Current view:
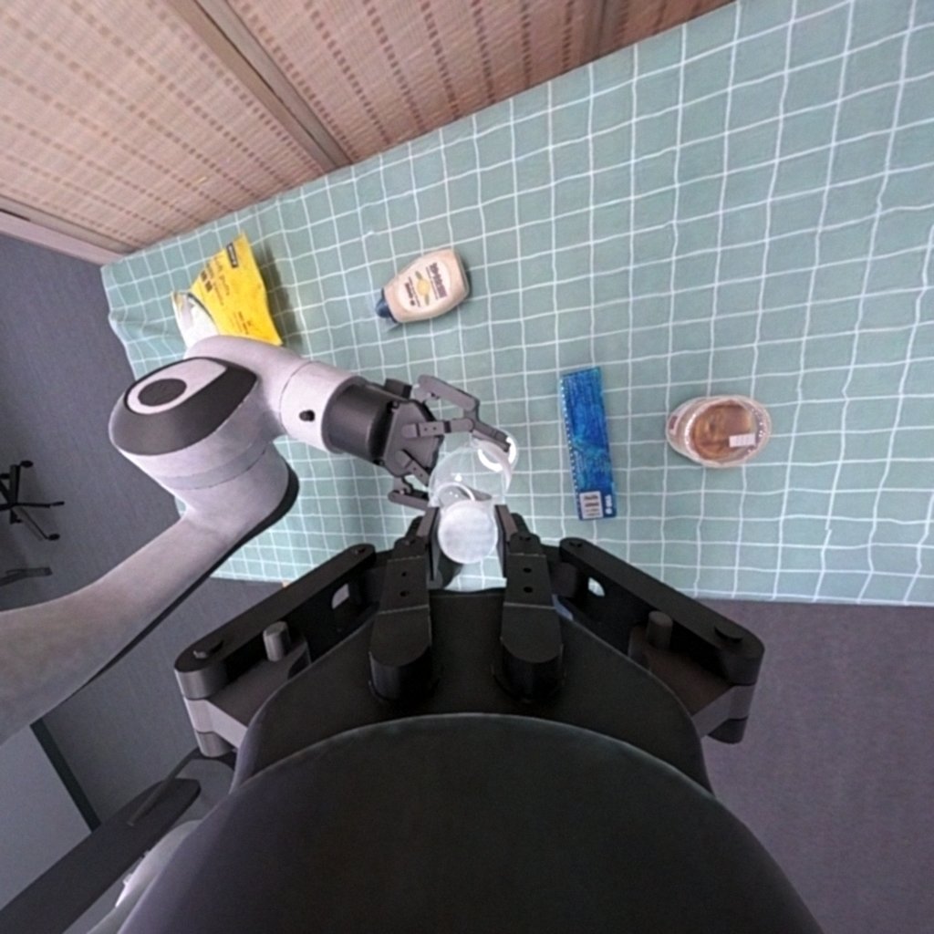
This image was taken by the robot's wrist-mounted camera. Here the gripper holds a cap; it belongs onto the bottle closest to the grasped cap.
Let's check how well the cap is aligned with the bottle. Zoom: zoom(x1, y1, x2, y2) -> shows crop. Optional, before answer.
zoom(420, 420, 590, 590)
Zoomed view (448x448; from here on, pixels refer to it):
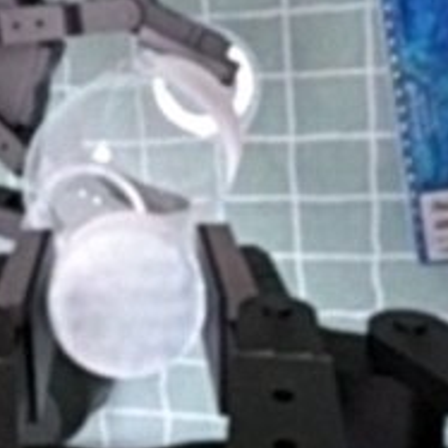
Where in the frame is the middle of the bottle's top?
(72, 242)
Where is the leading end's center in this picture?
(126, 280)
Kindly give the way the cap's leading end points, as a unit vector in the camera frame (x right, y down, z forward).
[-0.01, -0.15, 0.99]
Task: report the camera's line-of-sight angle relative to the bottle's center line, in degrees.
28.8 deg
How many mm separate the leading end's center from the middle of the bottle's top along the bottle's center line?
19.4 mm
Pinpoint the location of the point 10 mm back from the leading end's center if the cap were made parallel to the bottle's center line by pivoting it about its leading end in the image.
(113, 302)
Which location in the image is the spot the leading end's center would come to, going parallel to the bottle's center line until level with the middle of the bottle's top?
(146, 245)
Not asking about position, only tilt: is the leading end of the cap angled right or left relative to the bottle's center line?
left
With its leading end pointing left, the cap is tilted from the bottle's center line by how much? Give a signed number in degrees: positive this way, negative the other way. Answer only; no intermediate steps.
14.9
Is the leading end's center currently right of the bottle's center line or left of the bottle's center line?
right
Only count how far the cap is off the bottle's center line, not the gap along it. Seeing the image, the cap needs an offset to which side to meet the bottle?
The left
